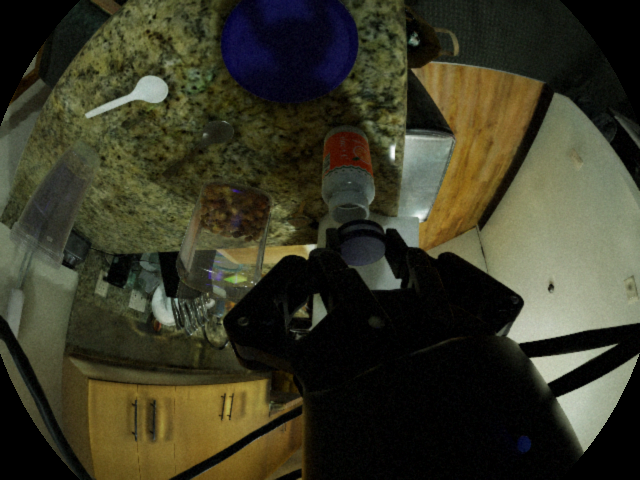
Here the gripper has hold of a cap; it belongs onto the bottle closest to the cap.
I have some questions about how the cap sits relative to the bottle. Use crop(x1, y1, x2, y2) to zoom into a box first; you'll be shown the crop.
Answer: crop(300, 170, 410, 280)
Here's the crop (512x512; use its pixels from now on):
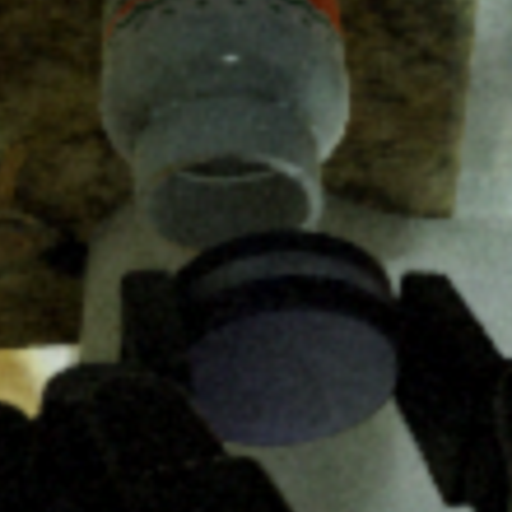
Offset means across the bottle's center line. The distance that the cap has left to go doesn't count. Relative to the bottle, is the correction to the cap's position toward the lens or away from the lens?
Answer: Away from the lens
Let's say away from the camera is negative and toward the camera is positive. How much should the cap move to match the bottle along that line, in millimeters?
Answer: -10.7 mm
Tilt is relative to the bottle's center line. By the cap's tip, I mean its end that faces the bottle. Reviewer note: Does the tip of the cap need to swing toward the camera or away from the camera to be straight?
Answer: The tip needs to swing 11° toward the camera.
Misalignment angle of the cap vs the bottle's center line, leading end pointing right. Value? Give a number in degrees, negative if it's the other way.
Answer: -4
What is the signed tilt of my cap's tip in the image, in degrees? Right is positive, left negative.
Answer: -4°
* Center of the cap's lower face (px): (275, 311)
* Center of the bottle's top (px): (228, 209)
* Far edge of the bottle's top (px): (231, 259)
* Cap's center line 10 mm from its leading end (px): (281, 359)
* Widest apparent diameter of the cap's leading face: 238 px
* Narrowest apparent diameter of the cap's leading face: 153 px
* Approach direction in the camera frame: [0.04, -0.88, 0.47]
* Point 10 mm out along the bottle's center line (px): (229, 254)
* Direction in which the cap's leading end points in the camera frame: [0.01, -0.77, 0.64]
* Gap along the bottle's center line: 28.2 mm
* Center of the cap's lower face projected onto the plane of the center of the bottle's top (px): (268, 174)
